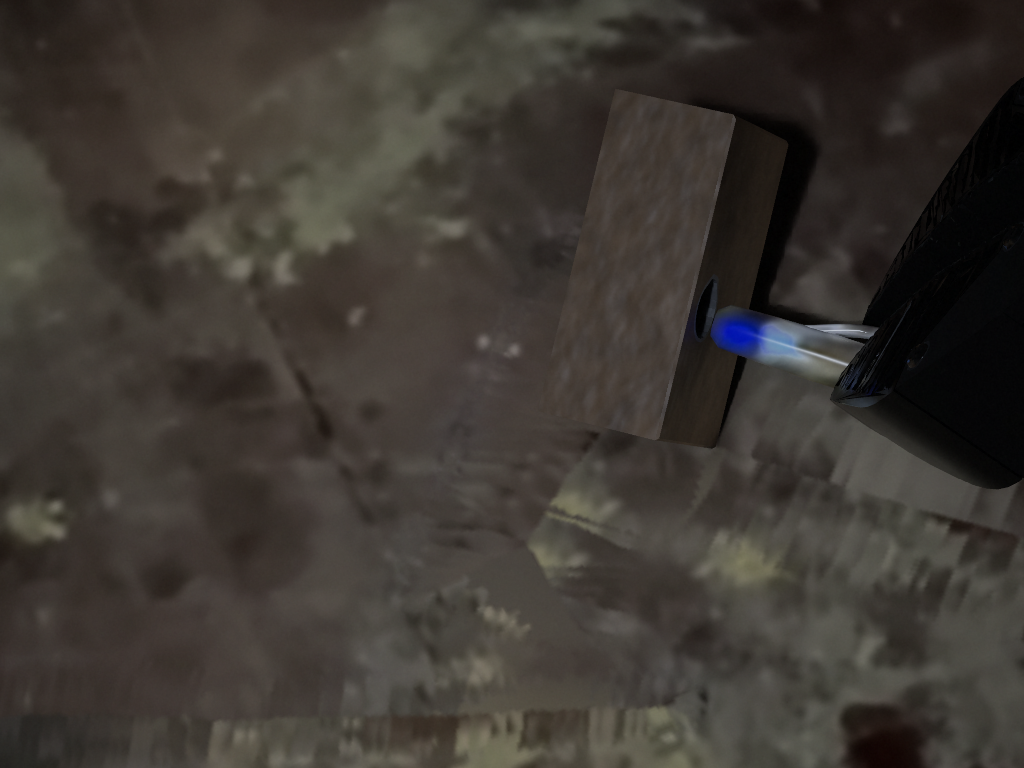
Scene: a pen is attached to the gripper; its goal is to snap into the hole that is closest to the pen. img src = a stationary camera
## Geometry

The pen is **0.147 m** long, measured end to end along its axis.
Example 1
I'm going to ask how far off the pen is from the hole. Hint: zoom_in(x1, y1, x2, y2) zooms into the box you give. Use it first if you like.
zoom_in(660, 210, 920, 470)
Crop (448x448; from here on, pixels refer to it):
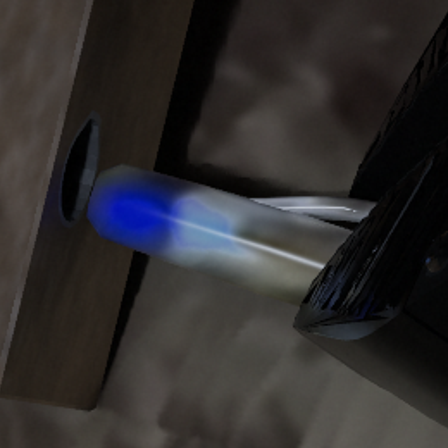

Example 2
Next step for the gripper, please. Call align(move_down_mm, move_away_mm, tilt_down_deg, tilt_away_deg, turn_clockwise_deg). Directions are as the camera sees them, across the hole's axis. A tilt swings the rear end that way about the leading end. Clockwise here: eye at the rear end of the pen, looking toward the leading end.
align(-1.7, -1.7, -5, -8, 0)
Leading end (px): [94, 194]
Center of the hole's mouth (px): [79, 174]
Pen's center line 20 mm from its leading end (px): [279, 254]
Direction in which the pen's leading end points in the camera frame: [-0.93, -0.31, 0.18]
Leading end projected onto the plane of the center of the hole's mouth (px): [79, 191]
